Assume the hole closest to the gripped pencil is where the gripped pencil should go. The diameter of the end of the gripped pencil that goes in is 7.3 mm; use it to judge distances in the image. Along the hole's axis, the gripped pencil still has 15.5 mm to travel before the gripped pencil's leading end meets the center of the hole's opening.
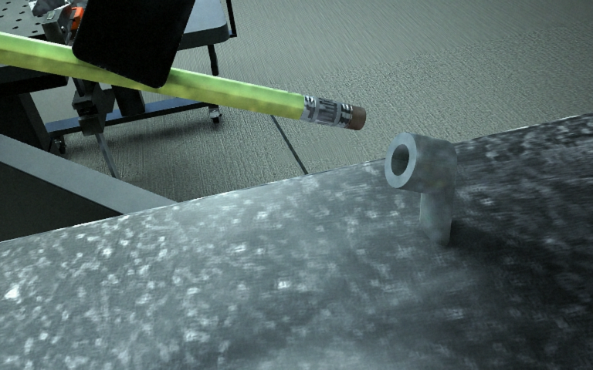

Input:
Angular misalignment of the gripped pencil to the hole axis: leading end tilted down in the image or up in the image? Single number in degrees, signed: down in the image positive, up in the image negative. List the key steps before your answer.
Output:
Leading end at [361, 119]
50 mm back along its center line: [190, 85]
If it were straight, that would be at [191, 82]
The difference has a component of 3.3 px down in the image
At about 3.91 px/mm, that's 3.3 / 3.91 = 0.8 mm
Its rear end leans asin(0.8 / 50) = 1° that way, so its leading end points up in the image
Final answer: -1
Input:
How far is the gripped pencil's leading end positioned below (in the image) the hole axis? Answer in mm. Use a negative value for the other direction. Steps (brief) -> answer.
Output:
Leading end at [361, 119], hole at [399, 159]
Gap along the axis ≈ 15.5 mm
Pushed straight in, it lands at [406, 129]
Its miss has a component of 31.6 px up in the image
Scale that way ≈ 3.33 px/mm
Offset = 31.6 / 3.33 = 9.5 mm
Final answer: -9.5
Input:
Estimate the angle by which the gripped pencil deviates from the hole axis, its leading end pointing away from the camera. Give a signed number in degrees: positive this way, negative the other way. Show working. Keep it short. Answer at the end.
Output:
If it were straight, the gripped pencil would be seen about 63° from end-on
It's seen about 64° from end-on
Its rear end leans 64 - 63 = 1° away from the camera, so its leading end points towards the camera
Final answer: -1
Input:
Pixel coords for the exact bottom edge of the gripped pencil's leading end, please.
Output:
[359, 130]
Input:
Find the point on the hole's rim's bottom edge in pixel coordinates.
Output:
[396, 175]
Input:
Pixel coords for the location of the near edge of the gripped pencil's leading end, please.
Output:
[366, 120]
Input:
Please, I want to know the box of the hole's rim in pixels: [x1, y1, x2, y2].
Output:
[391, 144, 409, 175]
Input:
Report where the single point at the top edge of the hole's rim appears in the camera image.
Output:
[403, 144]
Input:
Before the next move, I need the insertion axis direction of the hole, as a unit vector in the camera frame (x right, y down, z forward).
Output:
[0.92, 0.15, 0.37]
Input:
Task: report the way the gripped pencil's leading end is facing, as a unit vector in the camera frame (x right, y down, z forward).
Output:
[0.93, 0.13, 0.35]
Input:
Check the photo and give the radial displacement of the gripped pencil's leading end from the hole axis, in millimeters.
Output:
9.5 mm
